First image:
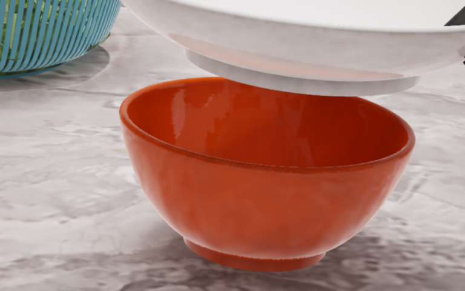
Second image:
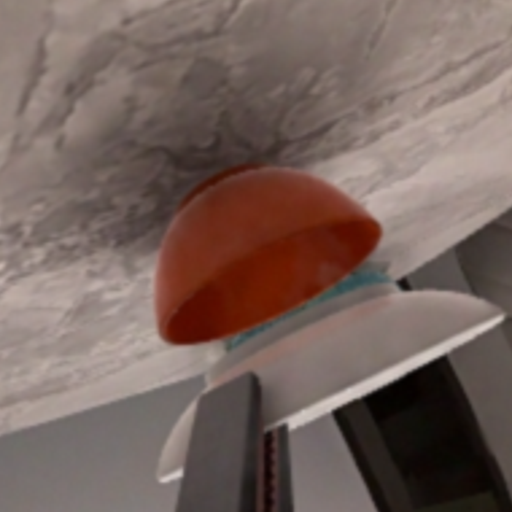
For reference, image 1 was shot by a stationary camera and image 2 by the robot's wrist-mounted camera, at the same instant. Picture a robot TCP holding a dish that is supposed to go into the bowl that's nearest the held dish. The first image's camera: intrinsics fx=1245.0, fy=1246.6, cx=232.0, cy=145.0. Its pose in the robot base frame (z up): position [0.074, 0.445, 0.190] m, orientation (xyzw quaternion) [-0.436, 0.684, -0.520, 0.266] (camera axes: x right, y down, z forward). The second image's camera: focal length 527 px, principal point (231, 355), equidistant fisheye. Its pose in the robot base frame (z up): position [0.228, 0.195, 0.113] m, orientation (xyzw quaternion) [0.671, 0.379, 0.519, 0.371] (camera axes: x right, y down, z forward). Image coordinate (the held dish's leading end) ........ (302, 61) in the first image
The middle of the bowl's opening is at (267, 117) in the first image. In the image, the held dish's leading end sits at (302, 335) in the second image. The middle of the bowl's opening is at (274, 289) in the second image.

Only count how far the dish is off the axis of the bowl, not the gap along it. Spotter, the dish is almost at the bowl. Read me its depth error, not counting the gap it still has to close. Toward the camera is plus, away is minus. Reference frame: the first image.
+18.9 mm
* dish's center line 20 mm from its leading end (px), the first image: (308, 7)

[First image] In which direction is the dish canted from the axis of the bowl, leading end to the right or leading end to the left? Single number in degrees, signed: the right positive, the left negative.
0

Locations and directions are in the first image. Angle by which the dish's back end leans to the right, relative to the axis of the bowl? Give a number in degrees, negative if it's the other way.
0
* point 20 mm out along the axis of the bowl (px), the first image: (273, 68)
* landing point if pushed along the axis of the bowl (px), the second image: (272, 275)

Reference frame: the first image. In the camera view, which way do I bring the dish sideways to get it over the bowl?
To the left

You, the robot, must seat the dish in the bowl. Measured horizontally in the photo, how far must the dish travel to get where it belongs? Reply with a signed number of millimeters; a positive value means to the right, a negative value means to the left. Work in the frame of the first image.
-10.6 mm
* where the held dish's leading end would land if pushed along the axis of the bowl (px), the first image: (294, 135)
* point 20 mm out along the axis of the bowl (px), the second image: (293, 327)
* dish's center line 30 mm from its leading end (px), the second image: (333, 400)

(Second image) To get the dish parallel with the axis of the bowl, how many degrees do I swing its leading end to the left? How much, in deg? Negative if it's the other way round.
0
